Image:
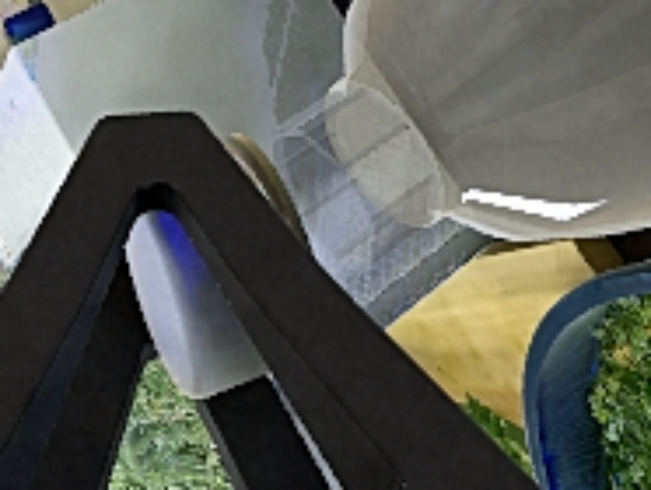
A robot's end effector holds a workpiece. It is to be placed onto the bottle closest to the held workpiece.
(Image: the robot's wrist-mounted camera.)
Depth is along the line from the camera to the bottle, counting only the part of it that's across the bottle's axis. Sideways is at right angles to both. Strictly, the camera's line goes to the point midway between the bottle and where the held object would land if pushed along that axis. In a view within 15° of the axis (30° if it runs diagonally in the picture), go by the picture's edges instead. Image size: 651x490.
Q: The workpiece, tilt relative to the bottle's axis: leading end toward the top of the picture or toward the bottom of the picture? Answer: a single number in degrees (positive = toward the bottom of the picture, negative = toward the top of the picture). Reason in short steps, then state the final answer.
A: Leading end at (271, 246)
10 mm back along its center line: (207, 269)
If it were straight, that would be at (216, 284)
The difference has a component of 18.0 px toward the top of the picture
At about 7.66 px/mm, that's 18.0 / 7.66 = 2.3 mm
Its back end leans asin(2.3 / 10) = 13° that way, so its leading end points toward the bottom of the picture
Final answer: 13

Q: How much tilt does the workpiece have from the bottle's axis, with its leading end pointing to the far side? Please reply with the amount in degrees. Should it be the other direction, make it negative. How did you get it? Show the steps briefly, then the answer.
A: If it were straight, the workpiece would be seen about 67° from end-on
It's seen about 73° from end-on
Its back end leans 73 - 67 = 6° to the far side, so its leading end points to the near side
Final answer: -6

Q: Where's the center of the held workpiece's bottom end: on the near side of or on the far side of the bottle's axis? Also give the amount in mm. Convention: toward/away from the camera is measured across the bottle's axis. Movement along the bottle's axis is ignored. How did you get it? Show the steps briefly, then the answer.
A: Leading end at (271, 246), bottle at (317, 196)
Gap along the axis ≈ 16.7 mm
Pushed straight on, it lands at (356, 188)
Its miss has a component of 36.1 px to the near side
Scale that way ≈ 2.97 px/mm
Offset = 36.1 / 2.97 = 12.2 mm
Final answer: near side, 12.2 mm
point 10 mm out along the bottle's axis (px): (270, 228)
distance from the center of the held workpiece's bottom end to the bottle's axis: 12.4 mm
